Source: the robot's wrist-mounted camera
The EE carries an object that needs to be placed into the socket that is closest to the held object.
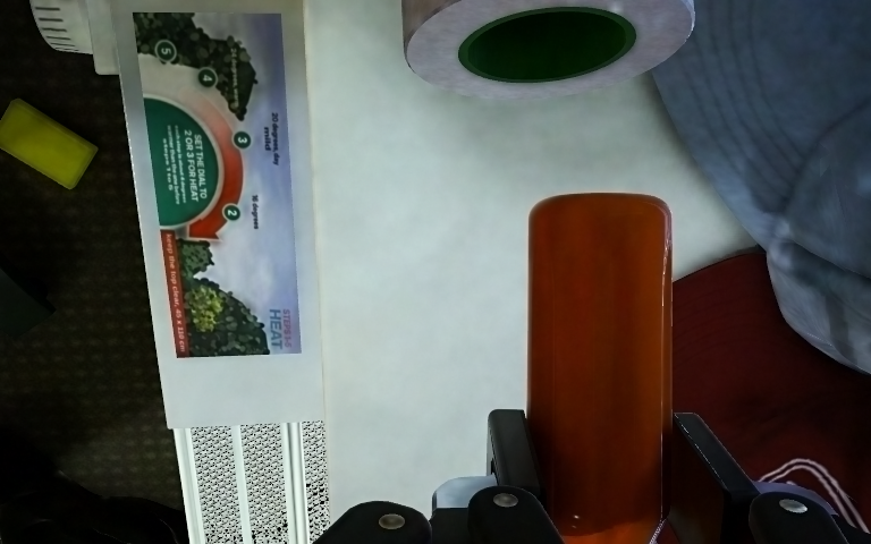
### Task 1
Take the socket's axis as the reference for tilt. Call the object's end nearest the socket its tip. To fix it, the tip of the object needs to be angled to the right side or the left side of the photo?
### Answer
It needs to be angled to the left side.
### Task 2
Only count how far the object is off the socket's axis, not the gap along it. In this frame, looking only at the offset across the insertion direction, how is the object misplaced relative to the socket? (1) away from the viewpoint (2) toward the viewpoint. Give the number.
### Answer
2
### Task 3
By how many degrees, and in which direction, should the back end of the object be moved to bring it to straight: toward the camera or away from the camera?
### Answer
7°, toward the camera
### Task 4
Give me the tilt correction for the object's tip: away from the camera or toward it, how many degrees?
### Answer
Away from the camera, 7°
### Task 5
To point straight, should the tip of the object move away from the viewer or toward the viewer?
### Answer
away
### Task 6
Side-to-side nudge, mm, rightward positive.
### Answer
-8.8 mm
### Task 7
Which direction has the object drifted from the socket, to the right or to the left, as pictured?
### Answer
It has drifted to the right.
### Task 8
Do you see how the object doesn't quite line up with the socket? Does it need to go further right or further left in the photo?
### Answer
It needs to go further left.
